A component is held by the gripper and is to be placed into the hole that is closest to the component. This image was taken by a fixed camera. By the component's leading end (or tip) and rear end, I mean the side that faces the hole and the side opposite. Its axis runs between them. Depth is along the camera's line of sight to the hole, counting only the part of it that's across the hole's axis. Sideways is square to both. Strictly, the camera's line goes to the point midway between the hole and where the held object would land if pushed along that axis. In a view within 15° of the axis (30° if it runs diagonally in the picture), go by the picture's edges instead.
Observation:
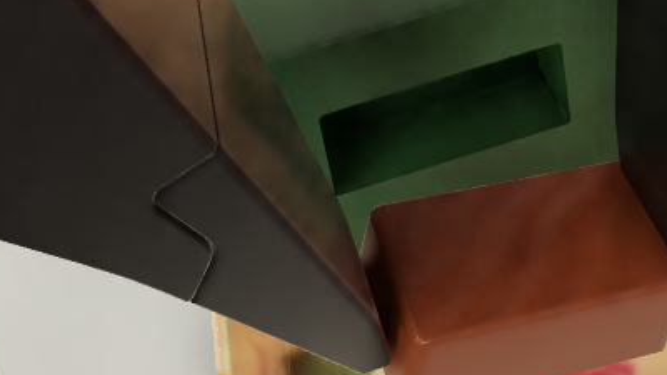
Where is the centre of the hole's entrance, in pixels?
[447, 121]
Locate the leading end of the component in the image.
[488, 209]
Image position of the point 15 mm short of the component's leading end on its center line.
[532, 308]
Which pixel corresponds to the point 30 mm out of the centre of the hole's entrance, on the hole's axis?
[523, 285]
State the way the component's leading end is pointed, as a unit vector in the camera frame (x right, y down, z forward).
[-0.28, -0.76, 0.59]
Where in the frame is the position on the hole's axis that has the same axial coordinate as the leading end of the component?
[488, 210]
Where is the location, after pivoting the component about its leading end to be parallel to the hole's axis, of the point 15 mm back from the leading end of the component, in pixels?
[530, 302]
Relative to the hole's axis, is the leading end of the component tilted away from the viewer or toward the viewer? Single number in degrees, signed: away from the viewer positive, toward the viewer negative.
-5.3
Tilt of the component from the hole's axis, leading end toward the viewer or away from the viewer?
toward
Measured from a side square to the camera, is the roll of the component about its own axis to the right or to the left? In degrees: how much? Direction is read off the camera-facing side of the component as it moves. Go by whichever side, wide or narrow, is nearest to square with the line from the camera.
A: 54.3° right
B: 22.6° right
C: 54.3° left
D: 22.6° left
B
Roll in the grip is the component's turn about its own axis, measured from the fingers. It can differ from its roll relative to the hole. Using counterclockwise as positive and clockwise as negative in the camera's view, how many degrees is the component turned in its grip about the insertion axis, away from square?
-12.8°
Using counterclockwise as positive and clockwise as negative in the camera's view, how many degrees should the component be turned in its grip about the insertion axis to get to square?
+12.8°
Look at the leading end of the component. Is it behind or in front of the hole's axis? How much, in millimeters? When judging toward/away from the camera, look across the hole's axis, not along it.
0.3 mm in front
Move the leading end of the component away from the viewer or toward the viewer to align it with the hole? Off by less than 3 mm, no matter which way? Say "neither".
neither
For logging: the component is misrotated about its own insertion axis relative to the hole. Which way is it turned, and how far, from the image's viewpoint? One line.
clockwise 12.3 degrees
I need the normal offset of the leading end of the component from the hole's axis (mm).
0.3
